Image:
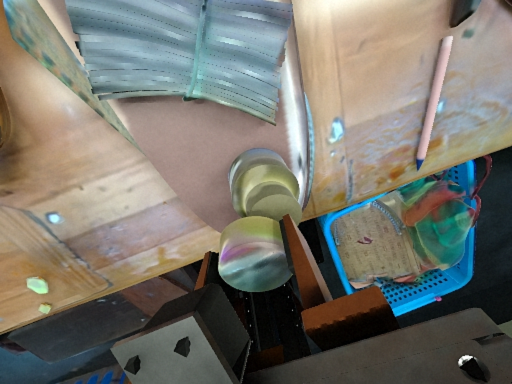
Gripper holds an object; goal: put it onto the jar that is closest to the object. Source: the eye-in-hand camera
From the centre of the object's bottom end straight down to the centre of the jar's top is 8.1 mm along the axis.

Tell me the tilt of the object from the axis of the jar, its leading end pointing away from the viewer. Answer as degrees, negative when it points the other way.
-6

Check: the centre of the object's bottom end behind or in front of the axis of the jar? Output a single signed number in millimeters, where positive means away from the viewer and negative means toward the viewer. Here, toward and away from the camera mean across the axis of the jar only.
8.9

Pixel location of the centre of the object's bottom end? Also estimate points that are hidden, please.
[255, 242]

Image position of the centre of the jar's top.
[275, 218]

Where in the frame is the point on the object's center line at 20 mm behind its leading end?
[257, 267]

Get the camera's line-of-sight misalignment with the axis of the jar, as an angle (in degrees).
37°

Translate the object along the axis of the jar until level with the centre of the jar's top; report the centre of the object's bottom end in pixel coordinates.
[253, 235]

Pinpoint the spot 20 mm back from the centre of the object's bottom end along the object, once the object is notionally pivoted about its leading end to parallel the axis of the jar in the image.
[259, 264]
